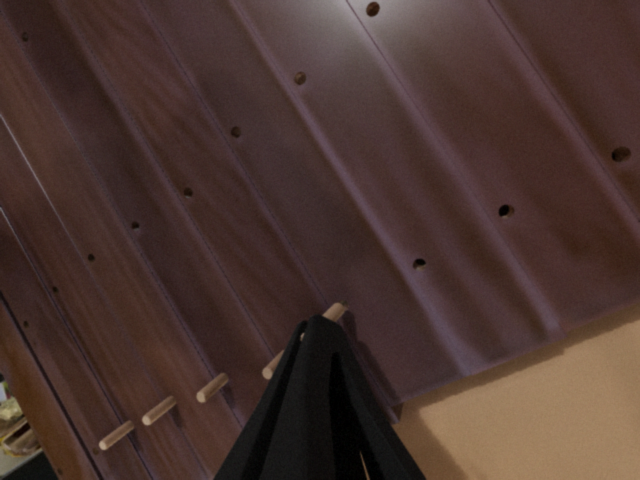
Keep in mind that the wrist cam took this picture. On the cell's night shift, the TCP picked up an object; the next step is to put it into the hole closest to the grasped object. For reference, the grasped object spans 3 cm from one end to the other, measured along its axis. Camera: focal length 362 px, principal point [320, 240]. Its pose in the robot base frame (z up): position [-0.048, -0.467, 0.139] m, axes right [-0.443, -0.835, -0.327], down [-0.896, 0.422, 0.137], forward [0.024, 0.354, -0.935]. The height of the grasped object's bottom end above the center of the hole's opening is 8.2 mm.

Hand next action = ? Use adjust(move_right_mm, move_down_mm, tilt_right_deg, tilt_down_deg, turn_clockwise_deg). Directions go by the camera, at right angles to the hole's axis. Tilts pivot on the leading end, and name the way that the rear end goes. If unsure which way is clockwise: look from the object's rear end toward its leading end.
adjust(-0.6, 1.5, 7, -6, 0)

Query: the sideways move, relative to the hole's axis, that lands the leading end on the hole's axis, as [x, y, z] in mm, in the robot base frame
[-1.1, 1.2, 0.0]

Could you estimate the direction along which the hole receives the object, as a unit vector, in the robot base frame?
[0.00, 0.00, -1.00]
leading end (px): [339, 308]
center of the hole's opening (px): [343, 305]
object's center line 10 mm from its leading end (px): [329, 317]
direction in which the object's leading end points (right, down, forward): [0.44, -0.23, 0.87]
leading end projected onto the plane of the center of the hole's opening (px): [344, 302]
